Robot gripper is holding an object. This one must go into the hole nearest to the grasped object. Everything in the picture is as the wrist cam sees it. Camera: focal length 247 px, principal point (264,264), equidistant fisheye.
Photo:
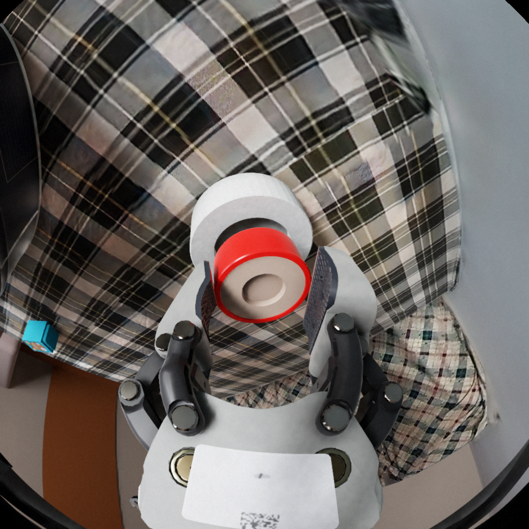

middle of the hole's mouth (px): (253,250)
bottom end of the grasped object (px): (256,263)
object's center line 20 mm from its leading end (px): (262,286)
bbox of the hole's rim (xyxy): [214, 217, 291, 276]
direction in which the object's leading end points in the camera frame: [-0.19, -0.61, 0.77]
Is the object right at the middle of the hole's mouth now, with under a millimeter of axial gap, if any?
no
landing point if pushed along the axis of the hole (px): (251,243)
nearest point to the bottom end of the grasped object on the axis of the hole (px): (257,270)
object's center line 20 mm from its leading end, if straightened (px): (262,289)
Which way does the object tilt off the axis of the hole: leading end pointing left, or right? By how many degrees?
left, 1°
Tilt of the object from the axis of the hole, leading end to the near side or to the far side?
far side
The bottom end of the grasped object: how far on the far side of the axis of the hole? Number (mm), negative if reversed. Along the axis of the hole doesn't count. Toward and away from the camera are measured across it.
-6
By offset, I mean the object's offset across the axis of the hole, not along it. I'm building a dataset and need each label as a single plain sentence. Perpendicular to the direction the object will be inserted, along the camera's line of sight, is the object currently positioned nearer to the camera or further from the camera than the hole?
It is positioned nearer to the camera.
